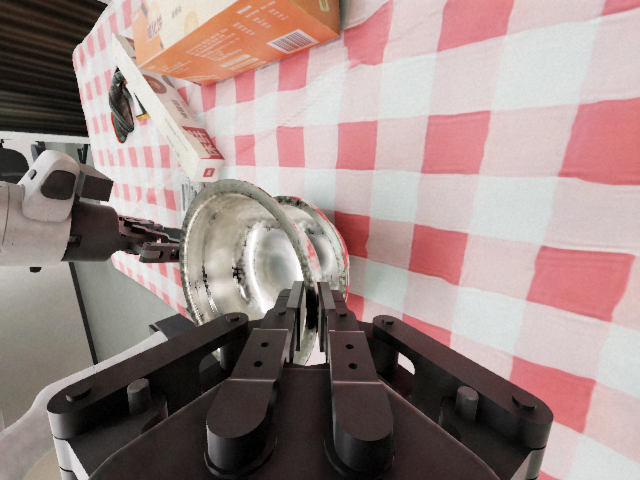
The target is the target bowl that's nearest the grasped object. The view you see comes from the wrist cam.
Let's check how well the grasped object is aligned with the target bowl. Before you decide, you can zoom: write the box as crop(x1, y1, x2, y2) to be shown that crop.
crop(150, 90, 510, 450)
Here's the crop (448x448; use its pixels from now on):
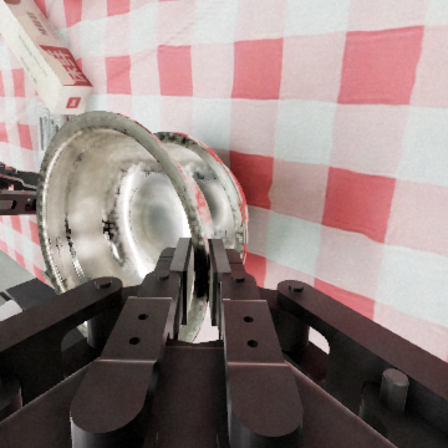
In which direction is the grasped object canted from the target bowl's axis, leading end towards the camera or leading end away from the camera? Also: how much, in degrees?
Away, 5°
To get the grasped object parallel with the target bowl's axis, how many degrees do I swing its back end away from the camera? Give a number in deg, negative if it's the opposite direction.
5
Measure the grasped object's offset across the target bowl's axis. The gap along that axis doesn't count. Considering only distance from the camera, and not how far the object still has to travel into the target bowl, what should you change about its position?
Move it farther from the camera
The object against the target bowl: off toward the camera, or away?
toward the camera
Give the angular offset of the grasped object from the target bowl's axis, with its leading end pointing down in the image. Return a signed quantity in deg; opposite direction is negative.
2
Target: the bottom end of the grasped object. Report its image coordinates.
x=162, y=223
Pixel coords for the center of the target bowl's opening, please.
x=172, y=218
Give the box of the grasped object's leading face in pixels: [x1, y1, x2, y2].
[124, 165, 209, 278]
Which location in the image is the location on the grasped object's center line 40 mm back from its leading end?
x=109, y=240
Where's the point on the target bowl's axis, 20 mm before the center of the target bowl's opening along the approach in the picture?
x=152, y=226
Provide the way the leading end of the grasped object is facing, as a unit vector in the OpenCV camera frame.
[0.58, -0.14, 0.80]
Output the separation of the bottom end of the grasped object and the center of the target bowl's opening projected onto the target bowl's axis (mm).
36.2 mm
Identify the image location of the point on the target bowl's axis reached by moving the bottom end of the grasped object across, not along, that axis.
x=134, y=232
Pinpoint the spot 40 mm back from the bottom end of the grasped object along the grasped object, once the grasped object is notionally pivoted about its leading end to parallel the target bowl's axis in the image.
x=107, y=243
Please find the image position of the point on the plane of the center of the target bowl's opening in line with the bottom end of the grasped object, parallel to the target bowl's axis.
x=200, y=208
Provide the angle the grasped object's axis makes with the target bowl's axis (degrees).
5°
